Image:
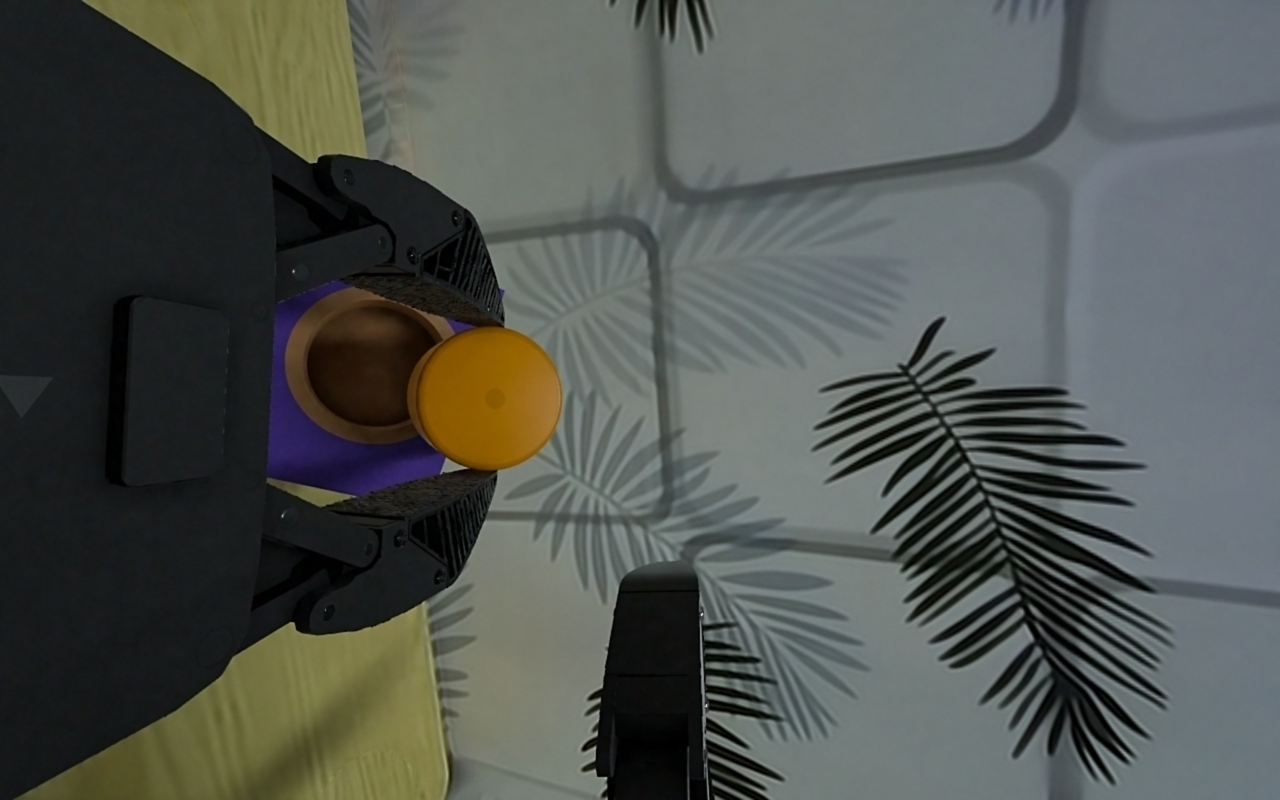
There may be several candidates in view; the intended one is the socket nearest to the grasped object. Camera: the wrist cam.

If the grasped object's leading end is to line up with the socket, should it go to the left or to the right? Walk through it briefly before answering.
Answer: Leading end at [474, 397], socket at [381, 365]
Gap along the axis ≈ 19.5 mm
Pushed straight in, it lands at [465, 396]
Its miss has a component of 84.0 px to the right
Scale that way ≈ 2.39 px/mm
Offset = 84.0 / 2.39 = 35.1 mm
Final answer: Left

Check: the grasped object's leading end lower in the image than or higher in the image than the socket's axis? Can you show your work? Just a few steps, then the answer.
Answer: Leading end at [474, 397], socket at [381, 365]
Gap along the axis ≈ 19.5 mm
Pushed straight in, it lands at [465, 396]
Its miss has a component of 30.6 px toward the bottom of the picture
Scale that way ≈ 2.21 px/mm
Offset = 30.6 / 2.21 = 13.8 mm
Final answer: Lower

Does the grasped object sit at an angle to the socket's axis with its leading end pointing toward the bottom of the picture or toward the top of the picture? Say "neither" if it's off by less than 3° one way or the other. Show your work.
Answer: Leading end at [474, 397]
30 mm back along its center line: [491, 398]
If it were straight, that would be at [491, 398]
The difference has a component of 0.0 px toward the top of the picture
At about 2.6 px/mm, that's 0.0 / 2.6 = 0.0 mm
Its back end leans asin(0.0 / 30) = 0° that way
Final answer: neither

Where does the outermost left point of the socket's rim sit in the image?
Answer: [303, 363]

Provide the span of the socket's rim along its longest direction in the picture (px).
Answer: 147 px

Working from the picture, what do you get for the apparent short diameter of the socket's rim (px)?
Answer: 130 px

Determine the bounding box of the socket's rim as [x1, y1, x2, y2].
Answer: [303, 300, 449, 430]

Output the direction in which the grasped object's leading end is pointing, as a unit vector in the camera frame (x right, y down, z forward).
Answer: [-0.50, -0.02, 0.87]

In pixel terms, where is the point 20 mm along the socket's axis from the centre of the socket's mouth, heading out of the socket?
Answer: [383, 363]
